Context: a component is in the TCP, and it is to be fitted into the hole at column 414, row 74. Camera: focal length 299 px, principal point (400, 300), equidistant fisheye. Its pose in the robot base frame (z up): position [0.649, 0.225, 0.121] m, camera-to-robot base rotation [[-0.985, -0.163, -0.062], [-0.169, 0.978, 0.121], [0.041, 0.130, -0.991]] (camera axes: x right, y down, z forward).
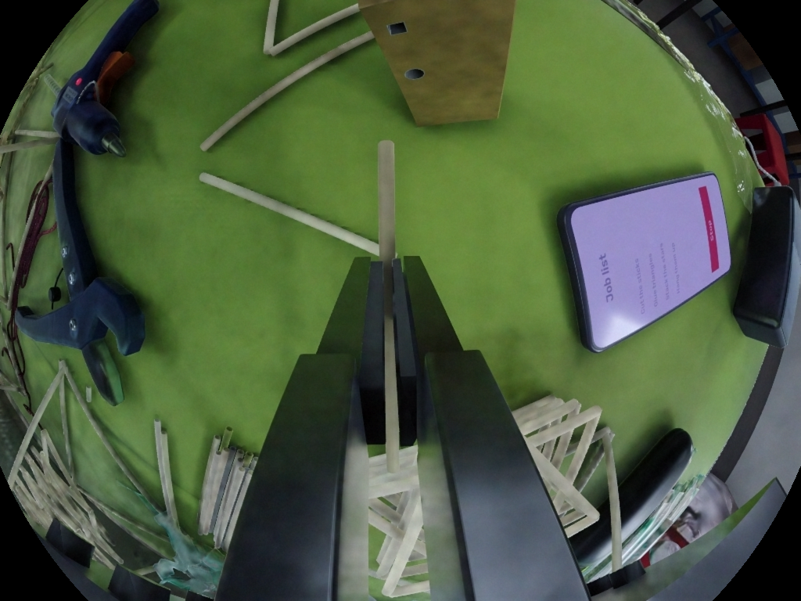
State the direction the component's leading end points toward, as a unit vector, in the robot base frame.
[0.18, -0.98, 0.06]
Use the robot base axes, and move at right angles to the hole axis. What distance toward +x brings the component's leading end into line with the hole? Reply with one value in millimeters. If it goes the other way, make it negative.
-10.3
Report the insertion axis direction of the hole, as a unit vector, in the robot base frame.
[0.26, -0.96, 0.00]
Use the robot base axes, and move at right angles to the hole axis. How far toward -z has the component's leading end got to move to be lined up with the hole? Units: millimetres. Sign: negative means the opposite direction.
5.0
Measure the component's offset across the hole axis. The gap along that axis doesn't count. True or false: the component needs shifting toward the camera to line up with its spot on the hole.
False
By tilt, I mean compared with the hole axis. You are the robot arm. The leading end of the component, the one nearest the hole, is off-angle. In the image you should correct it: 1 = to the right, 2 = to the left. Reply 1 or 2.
2
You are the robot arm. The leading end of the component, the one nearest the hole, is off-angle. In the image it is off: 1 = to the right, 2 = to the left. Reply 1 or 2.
1
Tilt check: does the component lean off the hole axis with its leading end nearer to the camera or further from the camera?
Nearer
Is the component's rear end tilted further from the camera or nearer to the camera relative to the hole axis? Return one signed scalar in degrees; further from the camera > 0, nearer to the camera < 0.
3
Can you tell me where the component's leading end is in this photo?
(386, 142)
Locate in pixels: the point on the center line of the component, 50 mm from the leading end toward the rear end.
(388, 330)
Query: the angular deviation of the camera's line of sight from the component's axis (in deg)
71 degrees
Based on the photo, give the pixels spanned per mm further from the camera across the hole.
1.8
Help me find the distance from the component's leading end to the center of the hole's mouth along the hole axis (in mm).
25.5 mm
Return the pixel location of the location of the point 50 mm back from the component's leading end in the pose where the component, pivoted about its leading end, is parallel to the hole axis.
(405, 332)
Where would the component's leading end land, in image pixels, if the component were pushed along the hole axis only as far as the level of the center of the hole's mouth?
(378, 66)
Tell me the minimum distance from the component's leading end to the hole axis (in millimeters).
11.8 mm
